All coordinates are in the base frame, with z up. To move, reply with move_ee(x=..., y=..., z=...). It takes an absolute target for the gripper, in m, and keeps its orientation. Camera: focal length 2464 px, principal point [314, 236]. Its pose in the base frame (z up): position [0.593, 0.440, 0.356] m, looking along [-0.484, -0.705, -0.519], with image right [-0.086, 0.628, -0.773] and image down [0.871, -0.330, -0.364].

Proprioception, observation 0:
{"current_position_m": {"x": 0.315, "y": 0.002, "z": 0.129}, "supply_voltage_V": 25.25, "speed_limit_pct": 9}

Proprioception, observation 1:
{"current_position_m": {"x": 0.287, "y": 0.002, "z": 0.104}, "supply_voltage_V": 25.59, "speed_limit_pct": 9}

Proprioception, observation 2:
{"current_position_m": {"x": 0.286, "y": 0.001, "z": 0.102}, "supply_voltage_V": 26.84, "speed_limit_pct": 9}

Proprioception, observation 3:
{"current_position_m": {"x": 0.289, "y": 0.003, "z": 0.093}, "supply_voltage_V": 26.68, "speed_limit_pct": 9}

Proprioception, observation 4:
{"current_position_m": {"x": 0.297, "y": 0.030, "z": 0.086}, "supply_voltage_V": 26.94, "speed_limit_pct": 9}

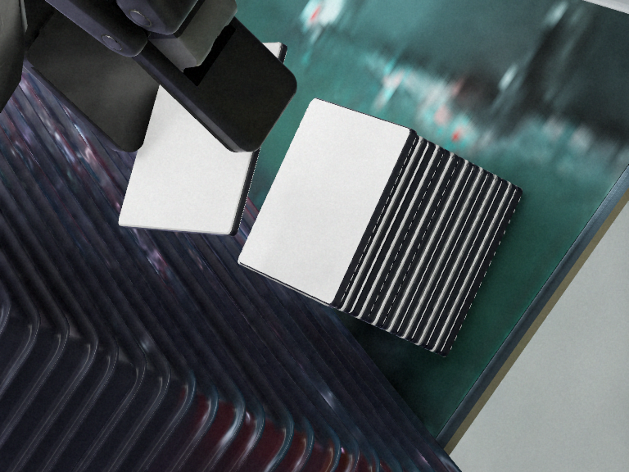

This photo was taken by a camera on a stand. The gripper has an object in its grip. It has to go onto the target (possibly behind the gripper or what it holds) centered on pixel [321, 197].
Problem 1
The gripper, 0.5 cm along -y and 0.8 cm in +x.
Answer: move_ee(x=0.305, y=0.025, z=0.086)

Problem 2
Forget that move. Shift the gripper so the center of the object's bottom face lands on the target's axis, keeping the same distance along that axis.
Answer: move_ee(x=0.297, y=0.030, z=0.086)
